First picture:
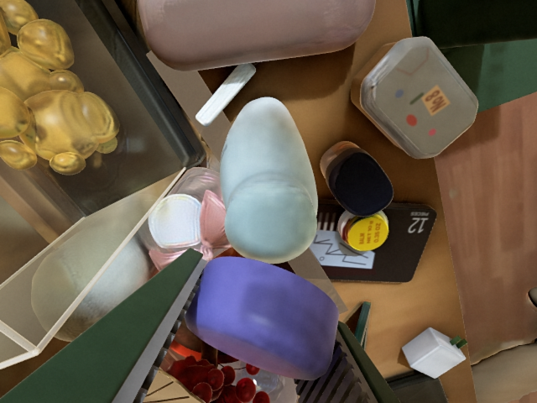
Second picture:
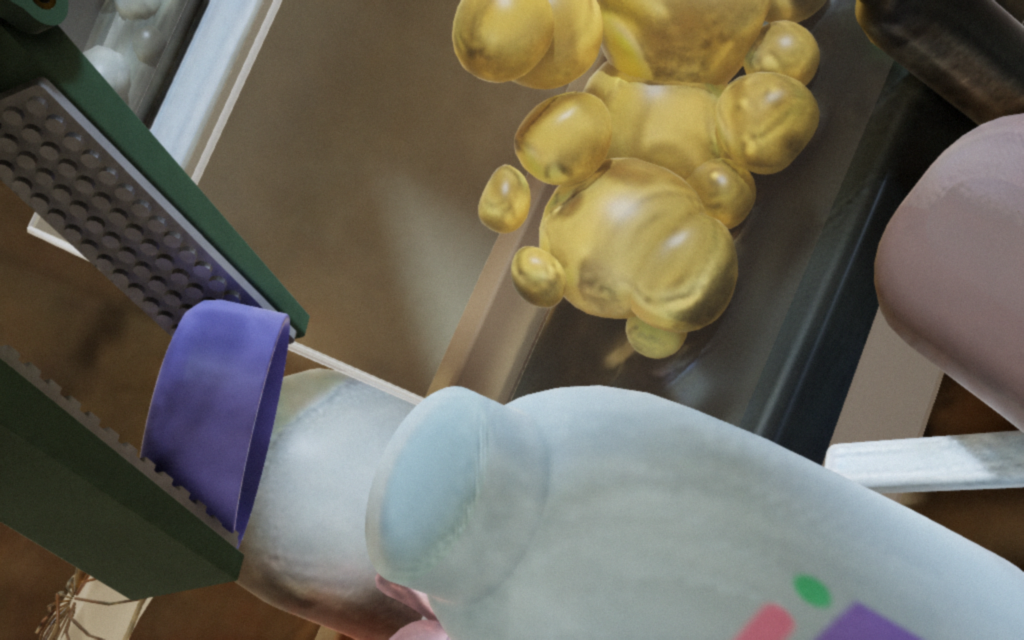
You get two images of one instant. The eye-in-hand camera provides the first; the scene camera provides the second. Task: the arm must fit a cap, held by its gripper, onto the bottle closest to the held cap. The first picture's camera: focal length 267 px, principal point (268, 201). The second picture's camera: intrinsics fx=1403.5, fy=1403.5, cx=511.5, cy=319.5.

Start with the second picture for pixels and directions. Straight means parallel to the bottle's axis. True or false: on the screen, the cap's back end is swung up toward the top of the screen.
False
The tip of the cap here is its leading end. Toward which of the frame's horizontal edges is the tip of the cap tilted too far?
Toward the top edge
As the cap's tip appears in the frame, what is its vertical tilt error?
Tip tilted up
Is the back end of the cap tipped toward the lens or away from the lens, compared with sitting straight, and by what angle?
Away from the lens, 29°
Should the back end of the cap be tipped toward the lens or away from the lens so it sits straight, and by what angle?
Toward the lens, 29°
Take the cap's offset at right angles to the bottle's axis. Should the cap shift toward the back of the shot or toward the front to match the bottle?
Toward the front
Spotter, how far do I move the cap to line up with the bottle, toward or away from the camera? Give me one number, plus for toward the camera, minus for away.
+2.5 mm
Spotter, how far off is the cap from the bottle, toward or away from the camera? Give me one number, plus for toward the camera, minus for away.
-2.5 mm
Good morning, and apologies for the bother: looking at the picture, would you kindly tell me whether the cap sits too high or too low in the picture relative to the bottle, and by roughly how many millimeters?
Too low, by 2.5 mm
